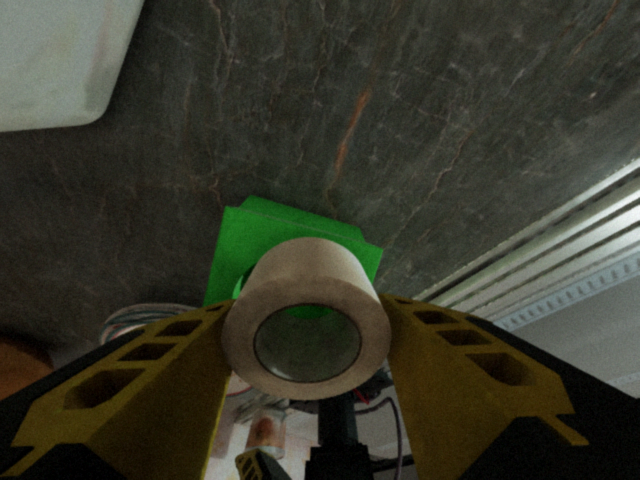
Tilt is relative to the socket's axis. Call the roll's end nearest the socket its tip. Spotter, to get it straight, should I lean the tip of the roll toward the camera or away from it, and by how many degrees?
Away from the camera, 12°
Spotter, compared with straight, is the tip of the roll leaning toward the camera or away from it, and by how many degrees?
Toward the camera, 12°
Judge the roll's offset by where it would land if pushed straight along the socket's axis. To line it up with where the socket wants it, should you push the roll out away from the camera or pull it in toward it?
Push out
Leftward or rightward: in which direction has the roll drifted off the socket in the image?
Rightward
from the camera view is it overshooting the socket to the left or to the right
to the right
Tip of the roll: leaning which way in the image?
Right
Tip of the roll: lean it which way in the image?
Left
